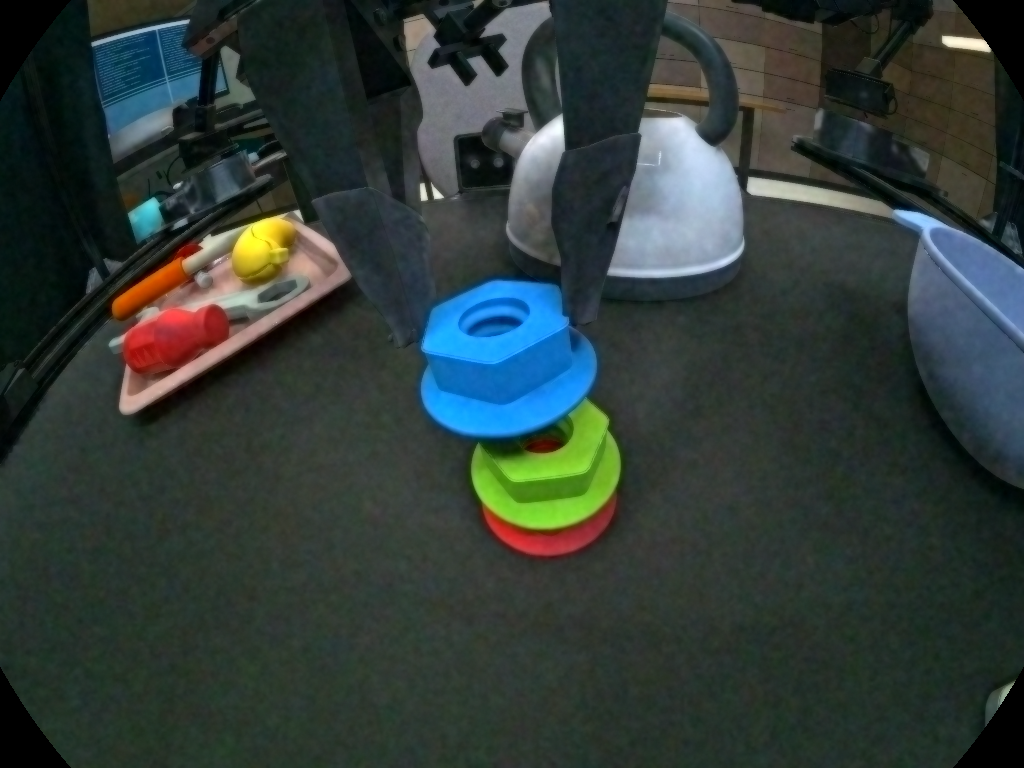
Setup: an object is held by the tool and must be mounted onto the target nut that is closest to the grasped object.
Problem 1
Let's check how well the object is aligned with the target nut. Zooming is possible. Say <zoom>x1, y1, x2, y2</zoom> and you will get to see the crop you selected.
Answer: <zoom>360, 270, 660, 570</zoom>
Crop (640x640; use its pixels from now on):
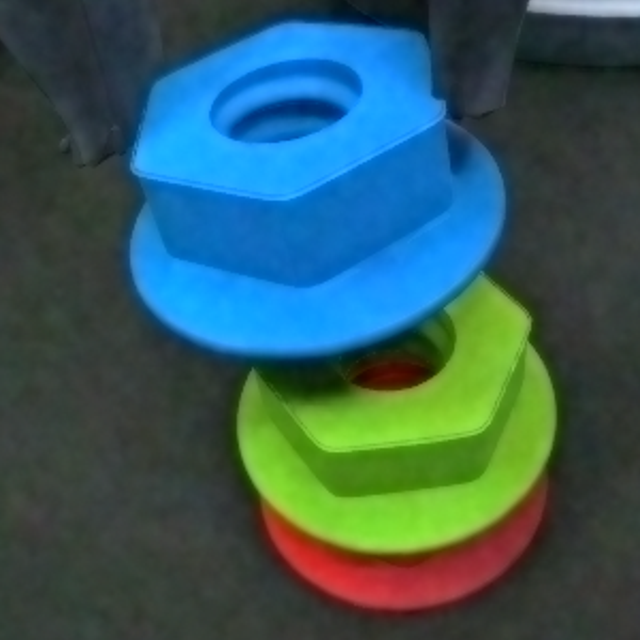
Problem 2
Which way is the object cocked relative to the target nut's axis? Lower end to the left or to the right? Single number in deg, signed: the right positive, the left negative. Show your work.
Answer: Lower end at [315, 219]
10 mm back along its center line: [292, 128]
If it were straight, that would be at [301, 130]
The difference has a component of 8.2 px to the left
At about 12.04 px/mm, that's 8.2 / 12.04 = 0.7 mm
Its top leans asin(0.7 / 10) = 4° that way, so its lower end points to the right
So: 4
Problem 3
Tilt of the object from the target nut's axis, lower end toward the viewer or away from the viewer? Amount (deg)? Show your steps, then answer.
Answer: If it were straight, the object would be seen about 48° from end-on
It's seen about 52° from end-on
Its top leans 52 - 48 = 4° away from the viewer, so its lower end points toward the viewer
So: toward, 4°
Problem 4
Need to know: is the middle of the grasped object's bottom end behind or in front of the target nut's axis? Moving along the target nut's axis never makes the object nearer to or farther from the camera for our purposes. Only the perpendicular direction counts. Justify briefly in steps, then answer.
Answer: Lower end at [315, 219], target nut at [389, 335]
Gap along the axis ≈ 11.6 mm
Pushed straight on, it lands at [329, 305]
Its miss has a component of 37.5 px away from the viewer
Scale that way ≈ 7.7 px/mm
Offset = 37.5 / 7.7 = 4.9 mm
So: behind
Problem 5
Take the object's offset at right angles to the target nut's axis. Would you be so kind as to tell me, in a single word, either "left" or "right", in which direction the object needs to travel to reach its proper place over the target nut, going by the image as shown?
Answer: right
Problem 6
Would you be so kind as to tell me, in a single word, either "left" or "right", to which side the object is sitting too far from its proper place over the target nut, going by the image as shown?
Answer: left
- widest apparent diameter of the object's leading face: 378 px
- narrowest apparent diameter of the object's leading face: 240 px
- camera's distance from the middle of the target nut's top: 8.3 cm
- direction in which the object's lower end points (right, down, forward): [0.18, 0.74, 0.64]
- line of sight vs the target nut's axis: 40°
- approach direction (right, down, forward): [0.11, 0.72, 0.69]
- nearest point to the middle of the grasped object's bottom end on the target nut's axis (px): [381, 248]
